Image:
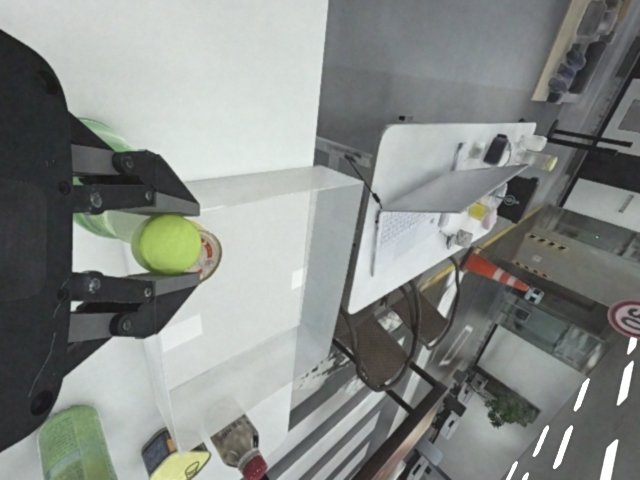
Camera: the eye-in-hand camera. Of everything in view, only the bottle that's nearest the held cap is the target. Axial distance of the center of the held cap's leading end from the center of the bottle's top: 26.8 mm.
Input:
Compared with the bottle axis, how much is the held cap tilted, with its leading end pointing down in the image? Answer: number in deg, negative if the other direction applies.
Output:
24
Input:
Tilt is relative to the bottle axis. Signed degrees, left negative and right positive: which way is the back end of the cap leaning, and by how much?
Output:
+10°
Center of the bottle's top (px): x=139, y=223
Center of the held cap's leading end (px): x=163, y=244
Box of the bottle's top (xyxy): [112, 202, 164, 244]
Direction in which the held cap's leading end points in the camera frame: [-0.74, 0.01, 0.68]
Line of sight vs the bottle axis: 28 degrees
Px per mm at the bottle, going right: 2.0
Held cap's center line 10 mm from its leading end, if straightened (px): x=171, y=253
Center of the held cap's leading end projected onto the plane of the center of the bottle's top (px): x=146, y=223
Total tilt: 26 degrees
